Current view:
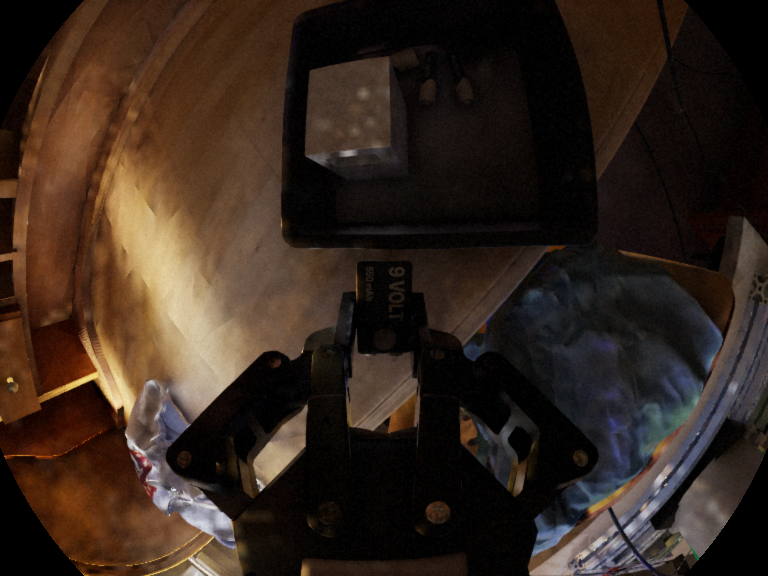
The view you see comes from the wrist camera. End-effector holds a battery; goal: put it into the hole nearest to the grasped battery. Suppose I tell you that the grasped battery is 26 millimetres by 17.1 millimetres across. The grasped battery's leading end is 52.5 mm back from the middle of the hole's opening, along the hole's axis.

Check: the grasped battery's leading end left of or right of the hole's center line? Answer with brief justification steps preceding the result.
Leading end at (383, 260), hole at (354, 160)
Gap along the axis ≈ 52.5 mm
Pushed straight in, it lands at (382, 154)
Its miss has a component of 27.7 px right
Scale that way ≈ 1.98 px/mm
Offset = 27.7 / 1.98 = 14.0 mm
=> Right
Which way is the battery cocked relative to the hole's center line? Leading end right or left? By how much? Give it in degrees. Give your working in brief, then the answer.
Leading end at (383, 260)
30 mm back along its center line: (383, 320)
If it were straight, that would be at (384, 320)
The difference has a component of 1.3 px left
At about 2.0 px/mm, that's 1.3 / 2.0 = 0.6 mm
Its back end leans asin(0.6 / 30) = 1° that way, so its leading end points right
=> 1° right
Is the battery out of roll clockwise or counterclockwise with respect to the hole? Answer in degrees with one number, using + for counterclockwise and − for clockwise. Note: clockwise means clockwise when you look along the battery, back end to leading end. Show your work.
Across its leading end, its midline runs from (356, 260) to (409, 260)
Matched to the hole, that would run from (358, 259) to (410, 260)
So it's rolled about 18° clockwise
=> -18
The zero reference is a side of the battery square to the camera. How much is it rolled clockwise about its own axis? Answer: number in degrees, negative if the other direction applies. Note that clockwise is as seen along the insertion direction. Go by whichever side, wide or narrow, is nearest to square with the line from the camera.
6
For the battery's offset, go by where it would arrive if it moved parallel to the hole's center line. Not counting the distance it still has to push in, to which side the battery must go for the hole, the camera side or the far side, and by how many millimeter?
To the far side, 11.2 mm.
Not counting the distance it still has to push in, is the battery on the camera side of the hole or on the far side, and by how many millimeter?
On the camera side, 11.2 mm.
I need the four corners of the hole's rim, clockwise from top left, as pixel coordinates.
(324, 159), (375, 153), (383, 163), (336, 167)
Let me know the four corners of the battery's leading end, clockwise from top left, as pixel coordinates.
(356, 259), (406, 259), (413, 261), (357, 261)
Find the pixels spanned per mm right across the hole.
1.9
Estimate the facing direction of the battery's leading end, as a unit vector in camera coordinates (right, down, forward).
[0.01, -0.99, -0.15]
